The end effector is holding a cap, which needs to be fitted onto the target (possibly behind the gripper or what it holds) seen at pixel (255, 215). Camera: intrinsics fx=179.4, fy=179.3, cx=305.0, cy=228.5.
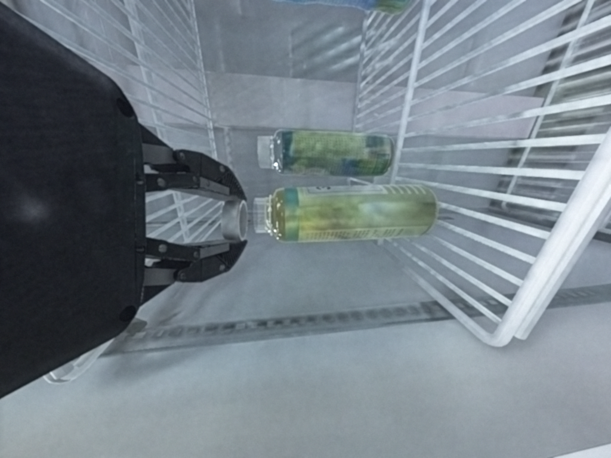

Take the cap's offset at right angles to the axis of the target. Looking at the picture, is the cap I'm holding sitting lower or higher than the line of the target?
lower
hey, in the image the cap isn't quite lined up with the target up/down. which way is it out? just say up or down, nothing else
down
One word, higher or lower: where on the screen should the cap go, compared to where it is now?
higher
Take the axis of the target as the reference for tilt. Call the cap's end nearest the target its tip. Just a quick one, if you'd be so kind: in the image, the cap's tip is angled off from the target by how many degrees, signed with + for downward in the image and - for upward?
+3°
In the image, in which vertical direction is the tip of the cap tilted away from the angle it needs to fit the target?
Down
